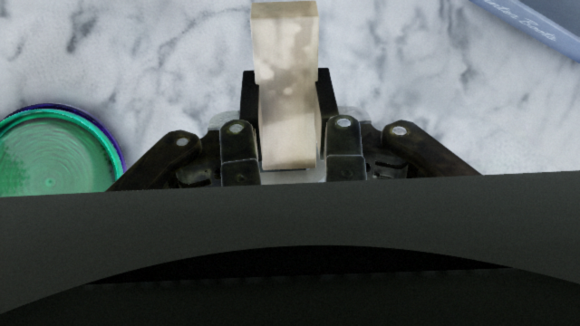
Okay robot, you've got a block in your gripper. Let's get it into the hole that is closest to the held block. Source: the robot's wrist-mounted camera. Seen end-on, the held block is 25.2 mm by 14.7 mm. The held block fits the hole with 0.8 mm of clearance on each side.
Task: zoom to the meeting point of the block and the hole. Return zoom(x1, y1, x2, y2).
zoom(130, 0, 440, 310)
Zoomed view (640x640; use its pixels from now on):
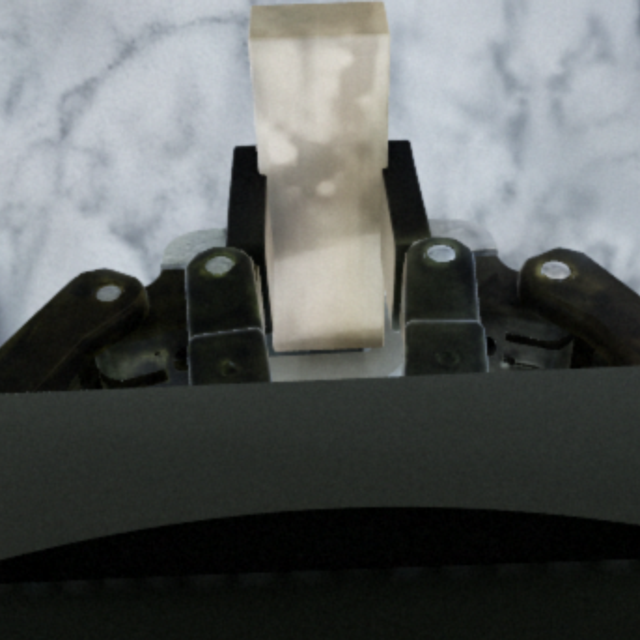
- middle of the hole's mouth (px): [310, 333]
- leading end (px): [327, 329]
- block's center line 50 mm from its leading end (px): [322, 141]
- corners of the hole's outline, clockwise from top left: [253, 316], [364, 310], [370, 351], [253, 357]
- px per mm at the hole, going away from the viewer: 2.5
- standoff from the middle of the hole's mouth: 1.2 mm
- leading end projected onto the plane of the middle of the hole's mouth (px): [327, 333]
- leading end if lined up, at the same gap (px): [310, 329]
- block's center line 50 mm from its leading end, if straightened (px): [322, 131]
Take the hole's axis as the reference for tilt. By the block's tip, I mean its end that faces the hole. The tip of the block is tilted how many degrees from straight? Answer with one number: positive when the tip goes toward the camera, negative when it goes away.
-5.1°
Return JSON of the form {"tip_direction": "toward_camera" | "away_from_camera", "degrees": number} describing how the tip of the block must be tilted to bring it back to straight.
{"tip_direction": "toward_camera", "degrees": 5.1}
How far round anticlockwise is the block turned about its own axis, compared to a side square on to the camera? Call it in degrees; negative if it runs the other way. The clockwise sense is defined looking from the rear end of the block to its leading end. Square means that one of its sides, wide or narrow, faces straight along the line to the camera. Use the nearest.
+0.6
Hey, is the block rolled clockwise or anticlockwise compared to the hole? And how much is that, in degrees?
clockwise, 1.8°
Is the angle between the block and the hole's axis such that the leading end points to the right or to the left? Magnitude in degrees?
right, 0.1°
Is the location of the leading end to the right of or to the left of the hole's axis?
right
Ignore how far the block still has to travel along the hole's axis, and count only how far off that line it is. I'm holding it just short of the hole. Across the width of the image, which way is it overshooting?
To the right.
